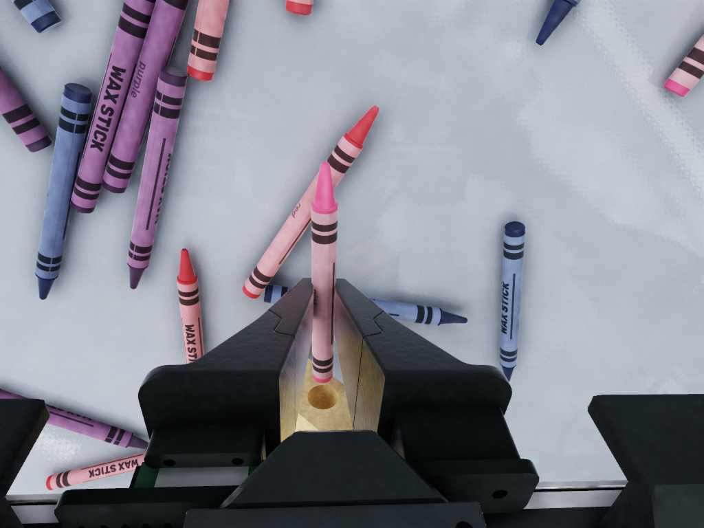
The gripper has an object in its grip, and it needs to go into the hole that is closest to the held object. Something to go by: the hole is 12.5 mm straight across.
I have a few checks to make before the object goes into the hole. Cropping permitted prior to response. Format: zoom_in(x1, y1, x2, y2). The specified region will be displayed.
zoom_in(260, 310, 400, 450)
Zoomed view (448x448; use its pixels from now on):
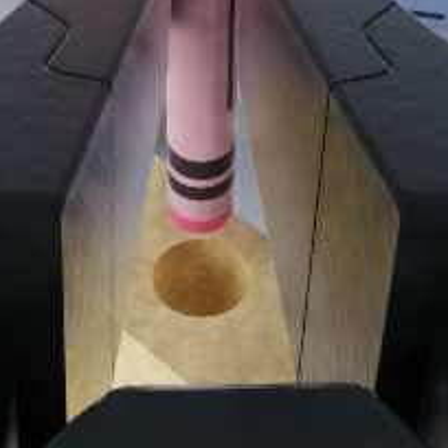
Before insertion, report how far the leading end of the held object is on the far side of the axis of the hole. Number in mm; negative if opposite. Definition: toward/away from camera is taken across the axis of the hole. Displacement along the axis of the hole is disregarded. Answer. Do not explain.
5
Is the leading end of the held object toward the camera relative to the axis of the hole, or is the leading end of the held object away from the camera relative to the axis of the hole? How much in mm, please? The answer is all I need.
5 mm away
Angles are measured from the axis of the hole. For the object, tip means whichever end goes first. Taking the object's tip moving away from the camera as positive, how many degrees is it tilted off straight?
3°
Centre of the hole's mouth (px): [201, 276]
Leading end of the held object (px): [200, 210]
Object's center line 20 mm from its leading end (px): [202, 100]
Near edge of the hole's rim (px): [200, 317]
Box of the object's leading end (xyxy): [168, 186, 232, 236]
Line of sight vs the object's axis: 40°
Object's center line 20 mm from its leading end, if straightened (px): [203, 93]
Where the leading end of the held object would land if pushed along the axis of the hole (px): [199, 248]
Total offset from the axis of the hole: 5 mm
